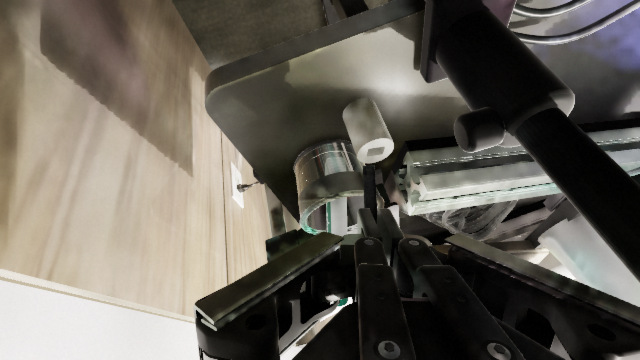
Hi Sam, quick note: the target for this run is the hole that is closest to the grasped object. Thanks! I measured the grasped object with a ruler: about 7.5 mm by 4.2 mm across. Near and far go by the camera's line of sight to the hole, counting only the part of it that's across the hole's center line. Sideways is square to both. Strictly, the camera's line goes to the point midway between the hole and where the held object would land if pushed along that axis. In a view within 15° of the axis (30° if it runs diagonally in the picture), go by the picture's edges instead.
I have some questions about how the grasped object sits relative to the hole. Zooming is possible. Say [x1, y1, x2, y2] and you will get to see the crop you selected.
[320, 120, 420, 220]
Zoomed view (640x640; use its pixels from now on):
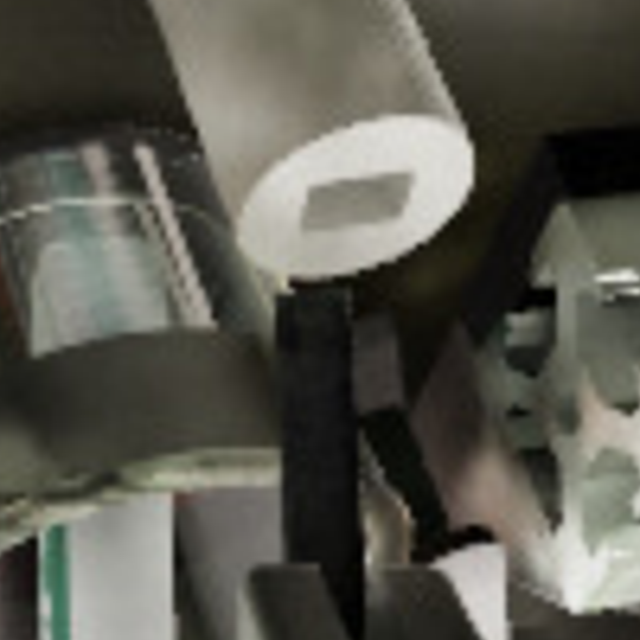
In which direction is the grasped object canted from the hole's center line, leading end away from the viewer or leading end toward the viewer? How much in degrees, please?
toward, 2 degrees
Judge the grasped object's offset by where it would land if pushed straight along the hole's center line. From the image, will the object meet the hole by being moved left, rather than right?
No
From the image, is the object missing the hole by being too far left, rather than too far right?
Yes
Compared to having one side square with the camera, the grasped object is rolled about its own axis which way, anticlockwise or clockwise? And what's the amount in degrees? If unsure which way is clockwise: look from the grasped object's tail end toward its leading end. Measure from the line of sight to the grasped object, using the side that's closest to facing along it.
Unclear from this view: somewhere between 24 degrees clockwise and 12 degrees anticlockwise. A closer look or another angle would help.
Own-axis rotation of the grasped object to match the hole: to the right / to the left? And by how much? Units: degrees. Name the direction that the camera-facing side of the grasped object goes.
Hard to tell from this view: probably between 4 degrees left and 31 degrees right. I'd look again from closer, or from another side.
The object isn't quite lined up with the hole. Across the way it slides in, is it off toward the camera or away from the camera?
away
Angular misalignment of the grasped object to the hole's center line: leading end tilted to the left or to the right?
right
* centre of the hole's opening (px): (356, 202)
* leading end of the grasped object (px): (311, 297)
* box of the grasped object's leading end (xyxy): [272, 285, 350, 310]
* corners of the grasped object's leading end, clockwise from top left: (272, 290), (349, 285), (350, 305), (275, 310)
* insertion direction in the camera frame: [-0.21, -0.81, 0.54]
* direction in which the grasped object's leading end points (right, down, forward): [0.03, -0.90, 0.44]
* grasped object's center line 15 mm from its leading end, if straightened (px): (358, 422)
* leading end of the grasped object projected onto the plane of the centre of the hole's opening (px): (290, 241)
